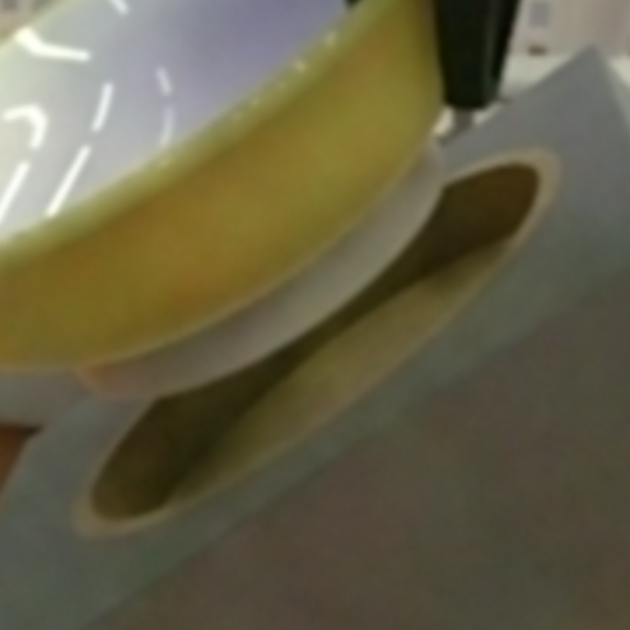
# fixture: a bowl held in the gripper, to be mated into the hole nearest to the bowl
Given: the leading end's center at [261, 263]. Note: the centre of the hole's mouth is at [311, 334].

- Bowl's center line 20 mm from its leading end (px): [195, 163]
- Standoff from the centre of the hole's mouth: 13 mm
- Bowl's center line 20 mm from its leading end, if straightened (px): [185, 164]
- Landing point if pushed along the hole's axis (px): [311, 328]
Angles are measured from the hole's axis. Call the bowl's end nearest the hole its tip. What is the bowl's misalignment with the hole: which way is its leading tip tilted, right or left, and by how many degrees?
Left, 4 degrees
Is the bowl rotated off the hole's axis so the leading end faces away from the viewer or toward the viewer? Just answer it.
Away
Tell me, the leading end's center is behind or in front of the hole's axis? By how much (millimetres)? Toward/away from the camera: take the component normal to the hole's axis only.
Unclear from this view: somewhere between 1 mm in front and 10 mm behind. I'd look again from closer, or from another side.
